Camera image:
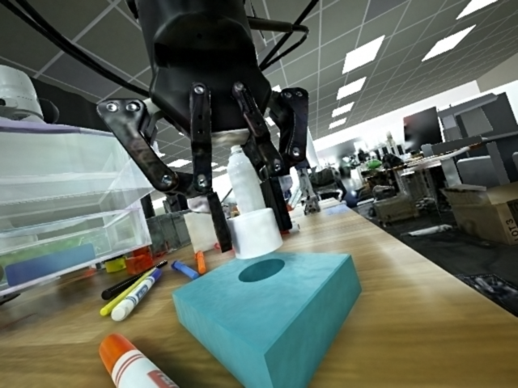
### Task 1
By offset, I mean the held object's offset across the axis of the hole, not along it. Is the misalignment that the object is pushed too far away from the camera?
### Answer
No
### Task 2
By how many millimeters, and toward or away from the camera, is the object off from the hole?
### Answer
9.7 mm toward the camera.
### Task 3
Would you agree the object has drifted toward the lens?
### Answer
Yes
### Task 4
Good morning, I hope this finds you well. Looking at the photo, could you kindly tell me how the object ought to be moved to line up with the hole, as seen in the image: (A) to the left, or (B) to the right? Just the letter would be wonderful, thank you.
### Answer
A
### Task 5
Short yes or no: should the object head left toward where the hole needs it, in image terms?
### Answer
Yes
